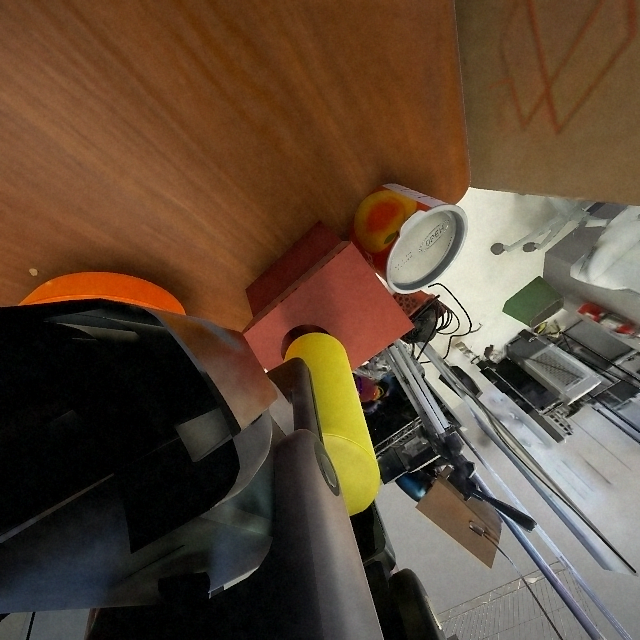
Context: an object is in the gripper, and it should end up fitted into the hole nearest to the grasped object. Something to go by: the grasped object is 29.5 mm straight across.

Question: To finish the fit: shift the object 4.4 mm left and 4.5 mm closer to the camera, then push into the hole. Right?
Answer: Not yet. That move goes the wrong way. Shift the object 4.4 mm left and 4.5 mm farther from the camera. Then slide it straight in.

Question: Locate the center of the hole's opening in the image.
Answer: (308, 350)

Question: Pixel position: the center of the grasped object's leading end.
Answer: (316, 361)

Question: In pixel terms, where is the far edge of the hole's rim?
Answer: (307, 374)

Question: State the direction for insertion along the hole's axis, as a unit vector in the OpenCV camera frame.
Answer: [-0.02, -0.33, 0.94]

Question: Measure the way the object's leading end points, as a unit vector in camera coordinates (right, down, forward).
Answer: [-0.02, -0.31, 0.95]

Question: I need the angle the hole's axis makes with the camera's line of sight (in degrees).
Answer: 27°

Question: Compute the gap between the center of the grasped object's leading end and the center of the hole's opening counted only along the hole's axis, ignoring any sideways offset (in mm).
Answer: 20.3 mm

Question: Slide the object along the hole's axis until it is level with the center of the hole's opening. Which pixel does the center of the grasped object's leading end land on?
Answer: (316, 343)

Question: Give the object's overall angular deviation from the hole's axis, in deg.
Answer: 1°
